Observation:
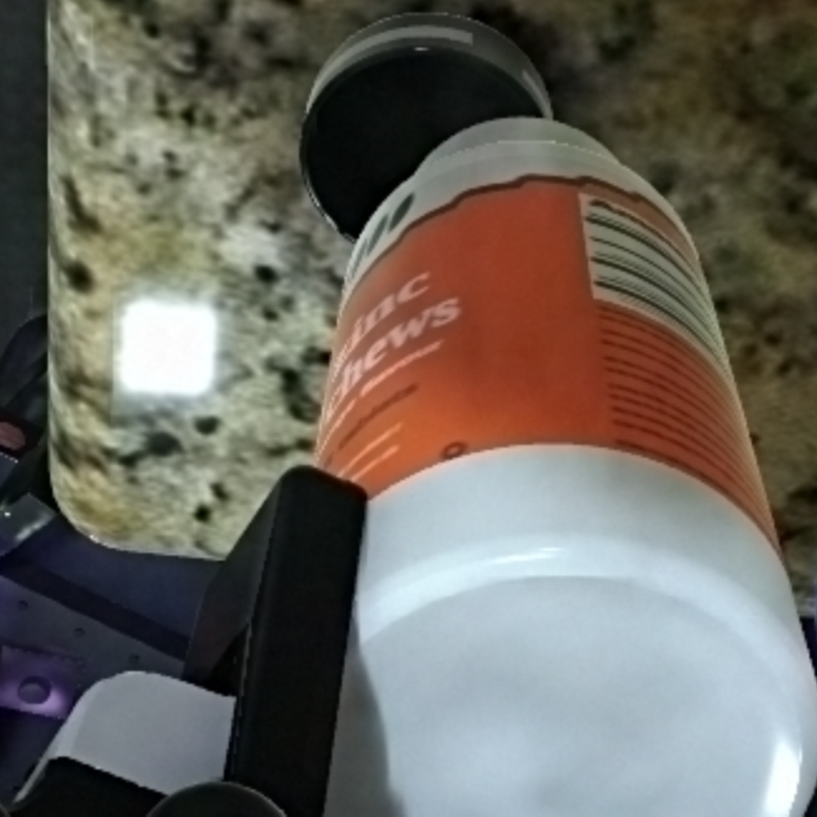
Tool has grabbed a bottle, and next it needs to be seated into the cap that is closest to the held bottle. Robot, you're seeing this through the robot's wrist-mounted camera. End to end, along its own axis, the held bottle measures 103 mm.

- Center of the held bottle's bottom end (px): (520, 226)
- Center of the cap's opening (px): (426, 161)
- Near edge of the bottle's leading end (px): (527, 117)
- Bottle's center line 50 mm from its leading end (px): (530, 420)
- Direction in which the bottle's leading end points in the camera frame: [-0.05, -0.39, 0.92]
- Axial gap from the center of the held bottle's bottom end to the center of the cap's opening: 8 mm
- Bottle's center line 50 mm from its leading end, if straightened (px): (520, 449)
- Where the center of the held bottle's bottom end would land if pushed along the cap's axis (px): (520, 197)
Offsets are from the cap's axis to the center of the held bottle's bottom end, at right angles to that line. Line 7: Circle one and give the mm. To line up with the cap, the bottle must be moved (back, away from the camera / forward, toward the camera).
Forward, toward the camera, 6 mm
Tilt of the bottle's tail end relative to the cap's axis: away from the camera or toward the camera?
Toward
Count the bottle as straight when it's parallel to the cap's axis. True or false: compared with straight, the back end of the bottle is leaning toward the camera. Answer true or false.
true
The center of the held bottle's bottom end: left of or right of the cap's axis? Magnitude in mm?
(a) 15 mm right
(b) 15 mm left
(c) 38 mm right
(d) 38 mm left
a
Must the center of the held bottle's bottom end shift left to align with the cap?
Yes
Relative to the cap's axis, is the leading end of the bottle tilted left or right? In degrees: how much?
Left, 1 degree
